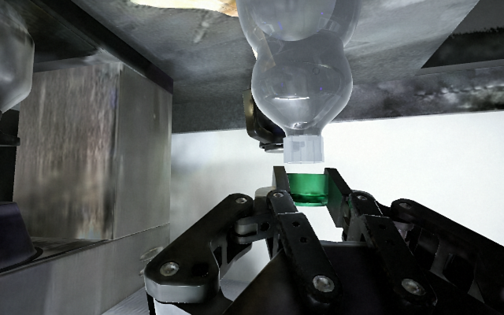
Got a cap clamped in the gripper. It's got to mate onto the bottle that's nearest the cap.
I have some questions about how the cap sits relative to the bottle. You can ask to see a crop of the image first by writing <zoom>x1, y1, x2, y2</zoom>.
<zoom>260, 140, 360, 240</zoom>
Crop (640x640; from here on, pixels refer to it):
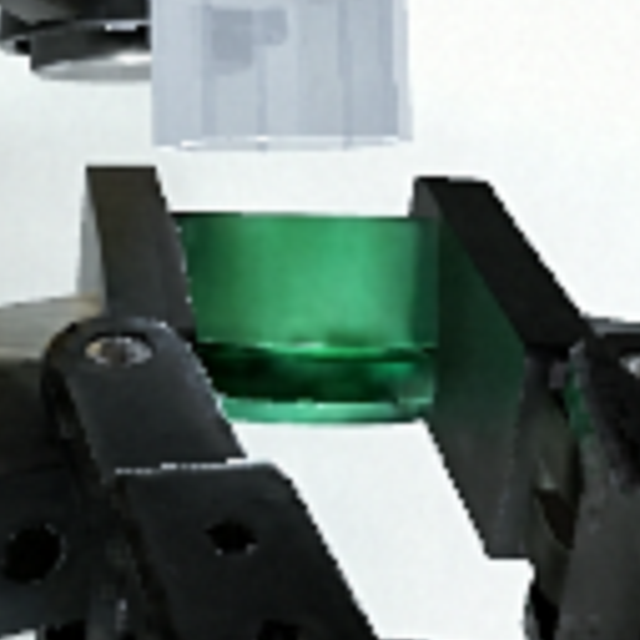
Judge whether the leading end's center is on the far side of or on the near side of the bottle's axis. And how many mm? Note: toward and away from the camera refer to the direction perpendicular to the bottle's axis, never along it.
Can't tell exactly from this view: somewhere between 11.0 mm to the near side and 18.0 mm to the far side. I'd look again from closer, or from another side.
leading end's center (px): (285, 214)
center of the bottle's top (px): (282, 146)
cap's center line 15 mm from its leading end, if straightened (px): (290, 361)
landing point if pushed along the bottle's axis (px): (283, 151)
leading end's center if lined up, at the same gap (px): (284, 212)
